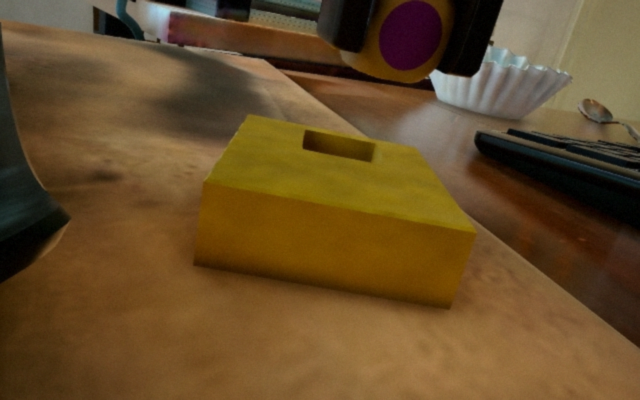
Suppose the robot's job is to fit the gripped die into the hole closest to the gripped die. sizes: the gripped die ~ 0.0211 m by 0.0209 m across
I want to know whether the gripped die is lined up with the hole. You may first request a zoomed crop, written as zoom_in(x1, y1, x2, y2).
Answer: zoom_in(240, 0, 530, 290)
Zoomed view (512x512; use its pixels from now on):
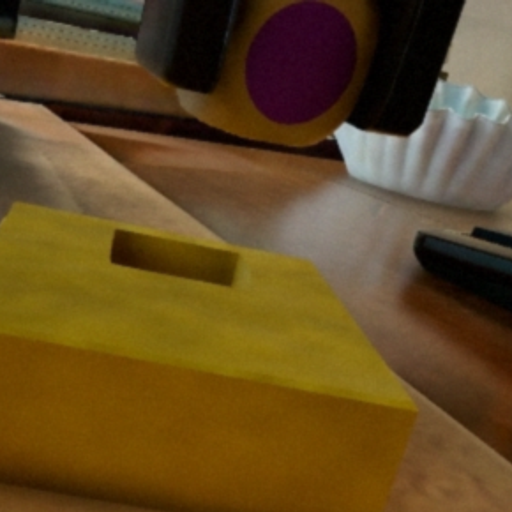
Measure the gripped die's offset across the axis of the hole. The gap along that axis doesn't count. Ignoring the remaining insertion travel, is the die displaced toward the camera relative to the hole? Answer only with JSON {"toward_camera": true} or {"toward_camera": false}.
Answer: {"toward_camera": true}
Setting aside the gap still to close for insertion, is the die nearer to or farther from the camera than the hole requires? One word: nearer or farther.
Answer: nearer
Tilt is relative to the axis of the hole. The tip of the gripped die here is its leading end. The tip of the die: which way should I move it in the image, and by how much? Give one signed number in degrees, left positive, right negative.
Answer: -3°
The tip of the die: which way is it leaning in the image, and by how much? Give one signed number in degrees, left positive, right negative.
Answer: 3°
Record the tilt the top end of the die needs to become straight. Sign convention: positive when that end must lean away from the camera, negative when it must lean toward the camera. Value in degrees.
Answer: 7°
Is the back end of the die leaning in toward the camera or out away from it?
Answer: toward
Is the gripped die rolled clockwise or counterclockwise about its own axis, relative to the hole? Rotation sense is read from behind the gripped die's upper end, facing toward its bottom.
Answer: Counterclockwise
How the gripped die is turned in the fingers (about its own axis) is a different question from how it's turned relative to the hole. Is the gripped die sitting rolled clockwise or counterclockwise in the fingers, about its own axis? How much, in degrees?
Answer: Counterclockwise, 6°
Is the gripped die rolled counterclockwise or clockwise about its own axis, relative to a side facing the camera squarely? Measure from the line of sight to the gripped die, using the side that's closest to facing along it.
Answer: Counterclockwise
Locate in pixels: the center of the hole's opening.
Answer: (180, 257)
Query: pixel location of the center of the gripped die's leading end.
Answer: (249, 122)
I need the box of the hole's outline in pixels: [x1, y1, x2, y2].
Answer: [109, 227, 258, 292]
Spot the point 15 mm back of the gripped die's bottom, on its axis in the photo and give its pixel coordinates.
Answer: (281, 12)
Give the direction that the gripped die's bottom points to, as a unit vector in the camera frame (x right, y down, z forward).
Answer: [-0.23, 0.85, 0.48]
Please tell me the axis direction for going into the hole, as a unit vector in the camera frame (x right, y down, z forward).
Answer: [-0.20, 0.91, 0.36]
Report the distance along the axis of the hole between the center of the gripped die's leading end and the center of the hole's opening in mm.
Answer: 22.6 mm
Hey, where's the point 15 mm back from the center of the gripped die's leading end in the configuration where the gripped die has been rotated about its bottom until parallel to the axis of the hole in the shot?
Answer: (276, 10)
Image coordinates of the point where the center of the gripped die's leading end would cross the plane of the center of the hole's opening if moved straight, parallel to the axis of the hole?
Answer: (212, 274)
